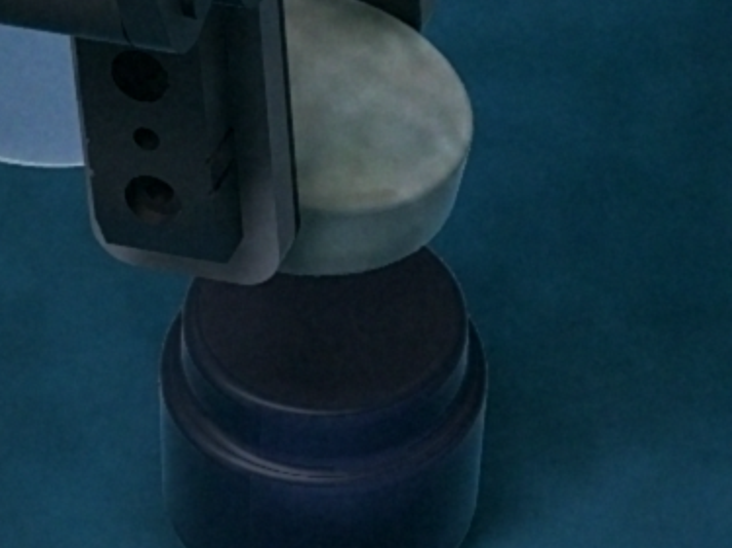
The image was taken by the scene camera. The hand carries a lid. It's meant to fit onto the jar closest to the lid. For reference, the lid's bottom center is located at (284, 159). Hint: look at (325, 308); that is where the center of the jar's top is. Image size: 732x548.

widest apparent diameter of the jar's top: 284 px
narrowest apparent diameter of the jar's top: 209 px
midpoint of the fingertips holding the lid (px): (268, 98)
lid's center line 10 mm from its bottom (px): (300, 92)
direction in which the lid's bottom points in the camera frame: [-0.22, 0.73, 0.65]
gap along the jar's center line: 32.6 mm
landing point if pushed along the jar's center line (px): (280, 349)
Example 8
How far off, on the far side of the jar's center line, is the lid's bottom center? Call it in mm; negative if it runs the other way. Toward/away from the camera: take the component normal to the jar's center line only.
-6.7
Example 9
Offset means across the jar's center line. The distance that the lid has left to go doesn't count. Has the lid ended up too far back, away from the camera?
No
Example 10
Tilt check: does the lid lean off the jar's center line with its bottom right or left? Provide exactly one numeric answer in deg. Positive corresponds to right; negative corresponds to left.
-9.8
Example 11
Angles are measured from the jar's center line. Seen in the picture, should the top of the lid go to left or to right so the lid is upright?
left
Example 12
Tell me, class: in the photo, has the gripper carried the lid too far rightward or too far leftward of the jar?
It has carried it too far leftward.
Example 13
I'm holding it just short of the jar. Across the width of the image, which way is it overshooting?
To the left.
